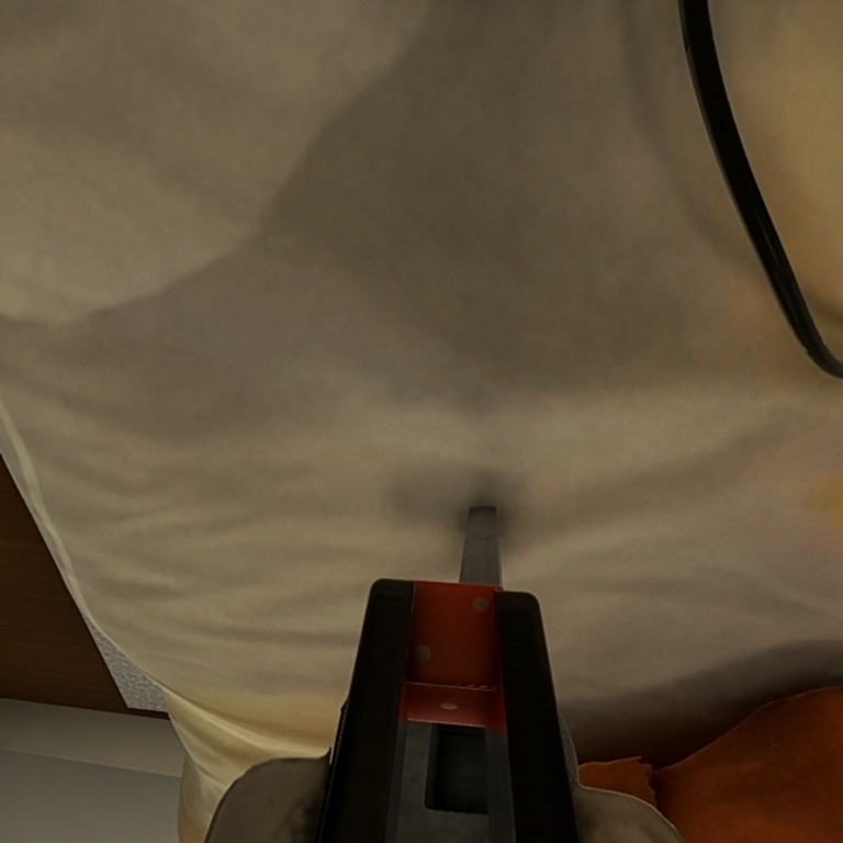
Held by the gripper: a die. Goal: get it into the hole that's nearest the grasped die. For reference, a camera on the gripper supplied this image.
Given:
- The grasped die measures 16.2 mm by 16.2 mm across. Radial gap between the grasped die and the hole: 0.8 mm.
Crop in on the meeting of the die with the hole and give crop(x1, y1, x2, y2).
crop(350, 543, 650, 843)
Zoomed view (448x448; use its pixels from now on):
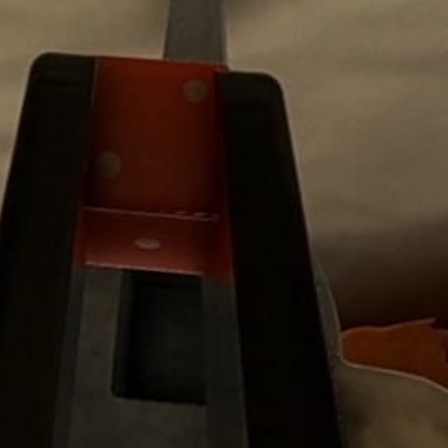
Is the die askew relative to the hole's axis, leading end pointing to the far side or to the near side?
Far side
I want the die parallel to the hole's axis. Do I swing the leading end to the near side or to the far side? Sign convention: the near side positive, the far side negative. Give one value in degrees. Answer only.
9
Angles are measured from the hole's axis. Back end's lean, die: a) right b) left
a
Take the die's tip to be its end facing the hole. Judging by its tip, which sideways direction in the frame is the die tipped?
Left
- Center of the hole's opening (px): (180, 326)
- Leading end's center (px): (148, 196)
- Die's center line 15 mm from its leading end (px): (153, 131)
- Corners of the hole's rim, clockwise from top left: (123, 256), (245, 261), (247, 408), (108, 397)
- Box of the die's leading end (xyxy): [70, 123, 221, 280]
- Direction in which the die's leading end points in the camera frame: [0.01, 0.75, 0.66]
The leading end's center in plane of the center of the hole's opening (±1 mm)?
No
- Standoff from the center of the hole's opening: 33 mm
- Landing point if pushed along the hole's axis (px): (184, 325)
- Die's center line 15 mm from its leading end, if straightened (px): (126, 117)
